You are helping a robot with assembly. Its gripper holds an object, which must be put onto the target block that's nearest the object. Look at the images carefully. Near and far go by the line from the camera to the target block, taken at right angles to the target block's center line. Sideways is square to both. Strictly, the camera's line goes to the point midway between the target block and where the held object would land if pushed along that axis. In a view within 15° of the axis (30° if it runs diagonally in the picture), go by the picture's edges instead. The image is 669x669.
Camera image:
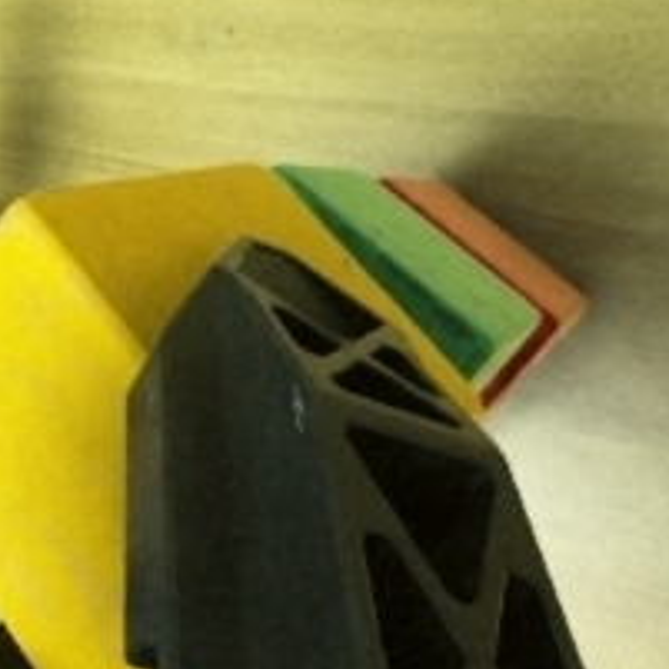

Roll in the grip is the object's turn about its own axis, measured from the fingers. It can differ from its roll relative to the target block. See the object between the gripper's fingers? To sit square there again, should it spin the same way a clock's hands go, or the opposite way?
It should spin the opposite way to a clock's hands, by 5°.

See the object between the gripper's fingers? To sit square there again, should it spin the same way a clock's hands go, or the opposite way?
It should spin the opposite way to a clock's hands, by 5°.

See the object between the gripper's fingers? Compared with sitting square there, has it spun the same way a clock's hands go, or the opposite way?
It has spun the same way as a clock's hands, by 5°.

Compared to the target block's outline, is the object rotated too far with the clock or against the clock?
with

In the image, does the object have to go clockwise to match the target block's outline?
No.

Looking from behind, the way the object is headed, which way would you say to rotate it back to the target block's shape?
Counterclockwise.

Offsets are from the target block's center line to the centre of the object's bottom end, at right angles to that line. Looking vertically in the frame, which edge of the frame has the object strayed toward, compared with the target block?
The bottom edge

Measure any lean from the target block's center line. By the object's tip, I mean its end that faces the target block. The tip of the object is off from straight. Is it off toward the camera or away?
toward

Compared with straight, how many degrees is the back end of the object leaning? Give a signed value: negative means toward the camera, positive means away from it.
+14°

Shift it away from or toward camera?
Away
